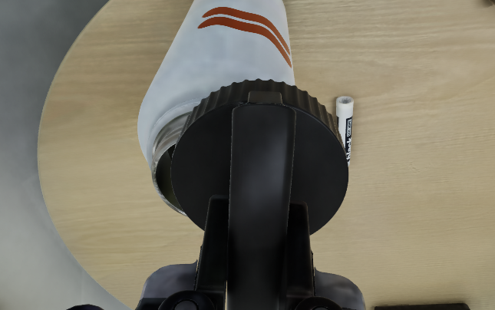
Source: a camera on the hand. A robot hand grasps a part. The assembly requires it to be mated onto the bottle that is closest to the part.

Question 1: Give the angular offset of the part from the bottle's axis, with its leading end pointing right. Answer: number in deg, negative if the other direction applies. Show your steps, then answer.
Leading end at [260, 154]
50 mm back along its center line: [256, 235]
If it were straight, that would be at [259, 251]
The difference has a component of 4.7 px left
At about 3.15 px/mm, that's 4.7 / 3.15 = 1.5 mm
Its tail end leans asin(1.5 / 50) = 2° that way, so its leading end points right
Final answer: 2
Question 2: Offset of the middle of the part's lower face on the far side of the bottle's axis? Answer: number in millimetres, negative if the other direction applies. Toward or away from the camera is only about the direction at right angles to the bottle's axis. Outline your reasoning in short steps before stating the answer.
Leading end at [260, 154], bottle at [211, 181]
Gap along the axis ≈ 9.4 mm
Pushed straight on, it lands at [261, 141]
Its miss has a component of 44.9 px to the near side
Scale that way ≈ 1.67 px/mm
Offset = 44.9 / 1.67 = 26.9 mm
Final answer: -26.9
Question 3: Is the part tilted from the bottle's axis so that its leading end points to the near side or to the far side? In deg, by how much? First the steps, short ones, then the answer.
Leading end at [260, 154]
50 mm back along its center line: [256, 235]
If it were straight, that would be at [259, 251]
The difference has a component of 14.0 px to the near side
At about 2.1 px/mm, that's 14.0 / 2.1 = 6.7 mm
Its tail end leans asin(6.7 / 50) = 8° that way, so its leading end points to the far side
Final answer: Far side, 8°
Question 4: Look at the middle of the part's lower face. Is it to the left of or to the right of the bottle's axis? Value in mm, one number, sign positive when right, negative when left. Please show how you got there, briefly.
Leading end at [260, 154], bottle at [211, 181]
Gap along the axis ≈ 9.4 mm
Pushed straight on, it lands at [261, 141]
Its miss has a component of 44.8 px right
Scale that way ≈ 2.16 px/mm
Offset = 44.8 / 2.16 = 20.7 mm
Final answer: 20.7
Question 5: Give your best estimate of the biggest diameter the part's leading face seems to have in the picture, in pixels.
163 px
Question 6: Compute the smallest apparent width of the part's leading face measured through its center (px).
139 px
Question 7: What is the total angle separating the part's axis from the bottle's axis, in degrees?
8°
